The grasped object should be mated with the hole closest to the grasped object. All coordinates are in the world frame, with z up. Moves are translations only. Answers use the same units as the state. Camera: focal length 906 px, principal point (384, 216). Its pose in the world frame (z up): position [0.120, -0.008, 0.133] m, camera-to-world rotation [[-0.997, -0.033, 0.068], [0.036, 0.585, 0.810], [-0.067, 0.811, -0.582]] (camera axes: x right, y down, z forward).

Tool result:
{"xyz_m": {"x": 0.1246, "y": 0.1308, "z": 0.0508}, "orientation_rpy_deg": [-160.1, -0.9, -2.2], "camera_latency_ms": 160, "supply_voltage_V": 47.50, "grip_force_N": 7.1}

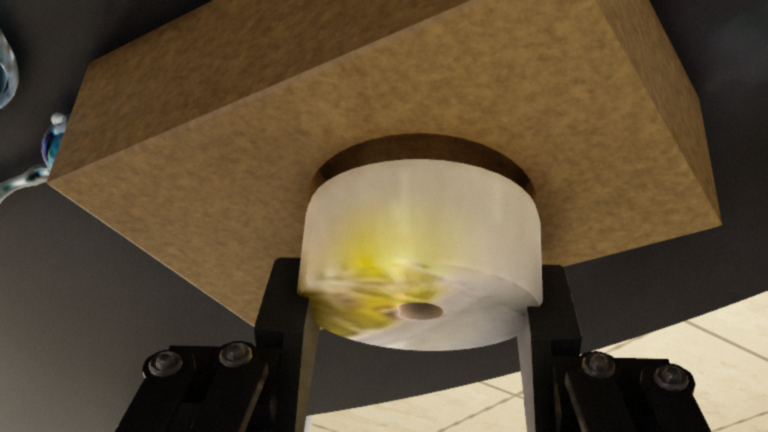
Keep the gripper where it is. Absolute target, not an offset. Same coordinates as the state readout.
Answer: {"x": 0.1246, "y": 0.1308, "z": 0.0508}
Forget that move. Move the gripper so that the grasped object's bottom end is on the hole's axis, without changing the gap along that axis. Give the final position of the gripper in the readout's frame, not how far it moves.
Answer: {"x": 0.1249, "y": 0.1341, "z": 0.0508}
